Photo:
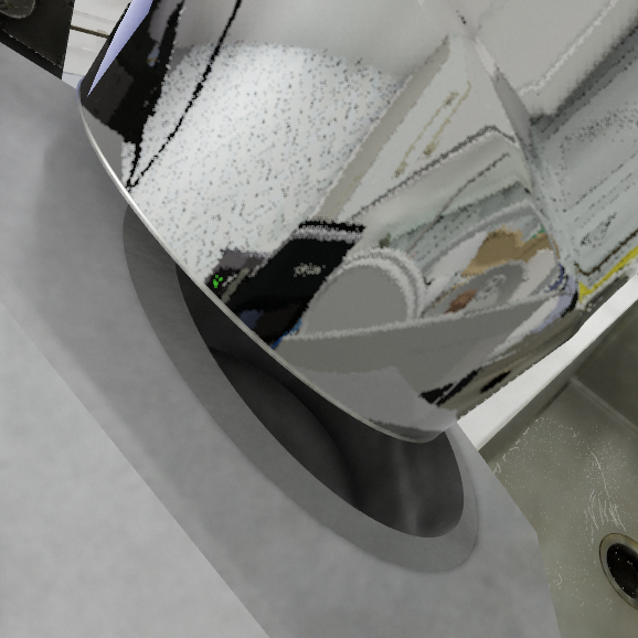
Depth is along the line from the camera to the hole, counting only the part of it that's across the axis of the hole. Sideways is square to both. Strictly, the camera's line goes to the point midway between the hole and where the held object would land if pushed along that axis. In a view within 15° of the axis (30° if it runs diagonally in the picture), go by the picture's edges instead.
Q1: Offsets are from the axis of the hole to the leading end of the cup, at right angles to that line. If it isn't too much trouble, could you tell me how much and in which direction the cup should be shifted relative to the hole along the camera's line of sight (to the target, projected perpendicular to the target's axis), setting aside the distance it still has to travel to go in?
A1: 2 mm away from the camera
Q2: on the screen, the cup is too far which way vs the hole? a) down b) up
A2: b
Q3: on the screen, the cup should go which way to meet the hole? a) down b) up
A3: a
